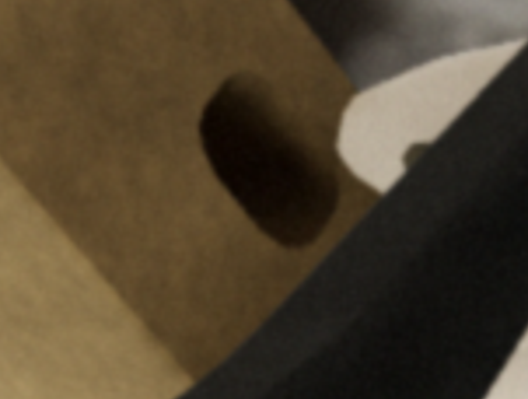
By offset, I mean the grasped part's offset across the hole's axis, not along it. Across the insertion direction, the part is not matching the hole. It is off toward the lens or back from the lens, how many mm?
Back from the lens, 4.9 mm.
